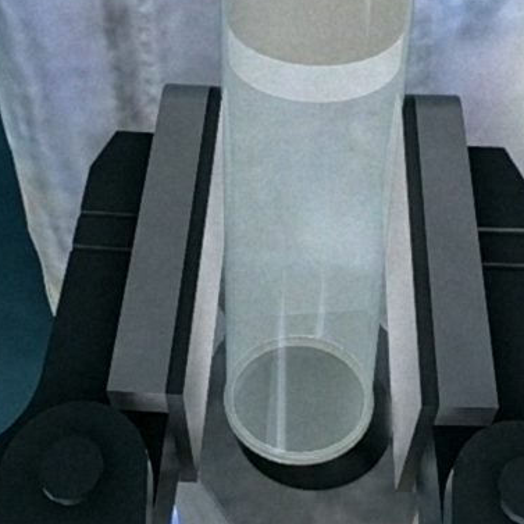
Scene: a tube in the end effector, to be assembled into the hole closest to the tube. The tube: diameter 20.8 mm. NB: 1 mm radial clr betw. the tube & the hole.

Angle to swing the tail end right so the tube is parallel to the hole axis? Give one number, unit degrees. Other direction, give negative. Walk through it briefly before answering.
Leading end at (298, 399)
50 mm back along its center line: (311, 109)
If it were straight, that would be at (302, 128)
The difference has a component of 9.2 px right
At about 9.1 px/mm, that's 9.2 / 9.1 = 1.0 mm
Its tail end leans asin(1.0 / 50) = 1° that way, so its leading end points left
So: -1

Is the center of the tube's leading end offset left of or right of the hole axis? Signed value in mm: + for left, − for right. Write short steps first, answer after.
Leading end at (298, 399), hole at (312, 414)
Gap along the axis ≈ 3.3 mm
Pushed straight in, it lands at (298, 413)
Its miss has a component of 14.5 px left
Scale that way ≈ 7.06 px/mm
Offset = 14.5 / 7.06 = 2.1 mm
So: 2.1

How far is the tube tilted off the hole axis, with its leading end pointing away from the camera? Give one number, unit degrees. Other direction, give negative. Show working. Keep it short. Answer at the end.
Leading end at (298, 399)
50 mm back along its center line: (311, 109)
If it were straight, that would be at (302, 128)
The difference has a component of 20.0 px away from the camera
At about 5.89 px/mm, that's 20.0 / 5.89 = 3.4 mm
Its tail end leans asin(3.4 / 50) = 4° that way, so its leading end points toward the camera
So: -4

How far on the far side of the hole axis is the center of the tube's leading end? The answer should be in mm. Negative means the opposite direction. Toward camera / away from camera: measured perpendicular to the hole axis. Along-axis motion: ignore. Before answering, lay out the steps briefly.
Leading end at (298, 399), hole at (312, 414)
Gap along the axis ≈ 3.3 mm
Pushed straight in, it lands at (298, 413)
Its miss has a component of 0.6 px away from the camera
Scale that way ≈ 6.27 px/mm
Offset = 0.6 / 6.27 = 0.1 mm
So: 0.1
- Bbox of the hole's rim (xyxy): [232, 347, 393, 490]
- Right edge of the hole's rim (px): (393, 416)
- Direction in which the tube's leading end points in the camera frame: [-0.03, 0.83, 0.55]
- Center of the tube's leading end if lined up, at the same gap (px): (313, 400)
